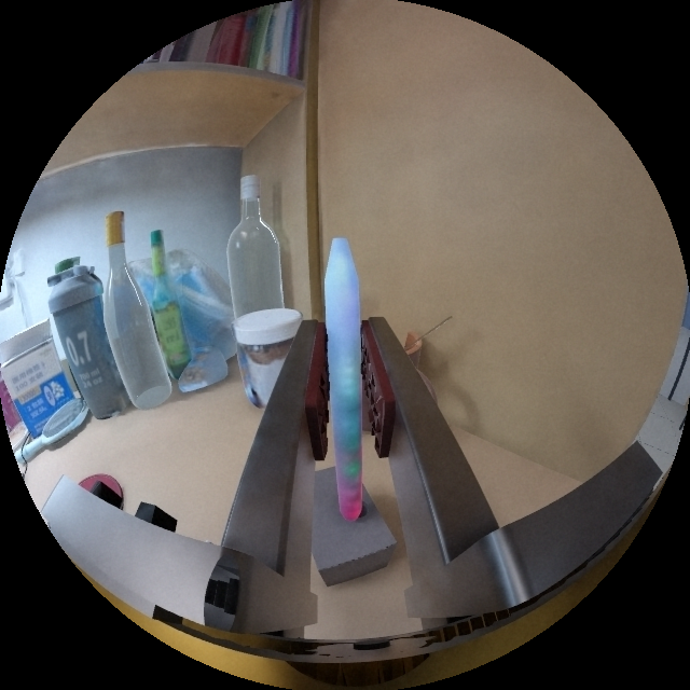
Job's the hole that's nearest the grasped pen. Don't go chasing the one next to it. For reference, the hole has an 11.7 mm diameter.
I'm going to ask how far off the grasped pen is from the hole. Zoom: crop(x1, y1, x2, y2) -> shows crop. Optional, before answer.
crop(290, 450, 400, 560)
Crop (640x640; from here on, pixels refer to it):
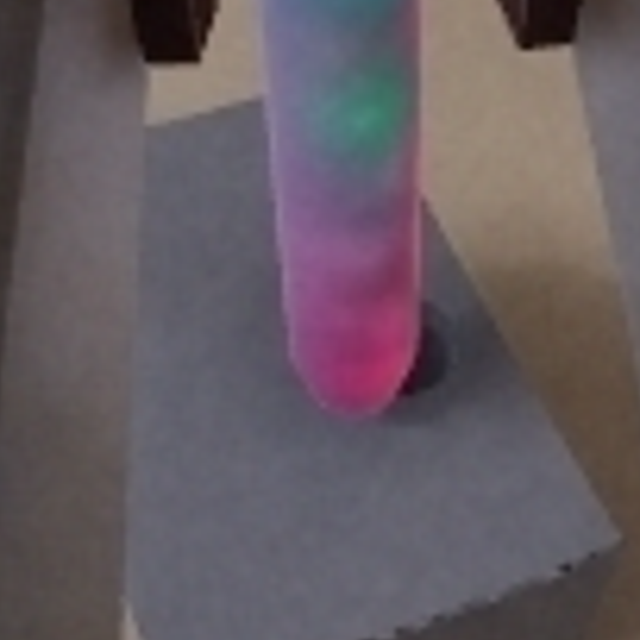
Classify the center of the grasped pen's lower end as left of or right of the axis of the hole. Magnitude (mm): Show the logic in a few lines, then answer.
Leading end at x=354, y=380, hole at x=395, y=344
Gap along the axis ≈ 2.7 mm
Pushed straight in, it lands at x=354, y=393
Its miss has a component of 39.8 px left
Scale that way ≈ 10.9 px/mm
Offset = 39.8 / 10.9 = 3.7 mm
Answer: Left, 3.7 mm
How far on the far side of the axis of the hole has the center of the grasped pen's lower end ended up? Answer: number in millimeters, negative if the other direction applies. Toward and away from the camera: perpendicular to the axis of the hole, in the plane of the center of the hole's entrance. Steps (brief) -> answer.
Leading end at x=354, y=380, hole at x=395, y=344
Gap along the axis ≈ 2.7 mm
Pushed straight in, it lands at x=354, y=393
Its miss has a component of 48.5 px towards the camera
Scale that way ≈ 8.92 px/mm
Offset = 48.5 / 8.92 = 5.4 mm
Answer: -5.4
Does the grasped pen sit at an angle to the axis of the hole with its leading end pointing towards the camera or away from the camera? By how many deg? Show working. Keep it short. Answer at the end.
Leading end at x=354, y=380
30 mm back along its center line: x=346, y=181
If it were straight, that would be at x=352, y=208
The difference has a component of 27.7 px away from the camera
At about 10.44 px/mm, that's 27.7 / 10.44 = 2.7 mm
Its top leans asin(2.7 / 30) = 5° that way, so its leading end points towards the camera
Answer: Towards, 5°
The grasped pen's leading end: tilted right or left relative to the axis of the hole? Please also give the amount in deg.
Right, 1°
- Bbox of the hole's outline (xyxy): [332, 294, 458, 396]
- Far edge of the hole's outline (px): x=395, y=293
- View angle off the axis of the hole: 28°
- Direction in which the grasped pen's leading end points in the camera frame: [0.04, 0.95, 0.30]
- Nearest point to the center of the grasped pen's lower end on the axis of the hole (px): x=395, y=331
